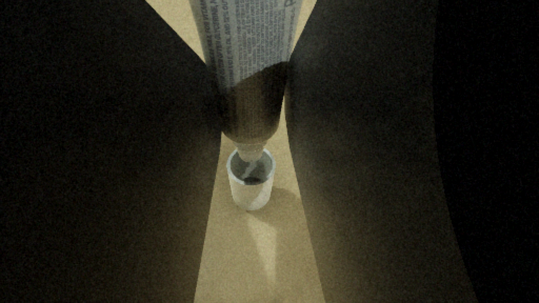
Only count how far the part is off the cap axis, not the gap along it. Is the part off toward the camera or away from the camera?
away from the camera
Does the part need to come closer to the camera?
Yes.
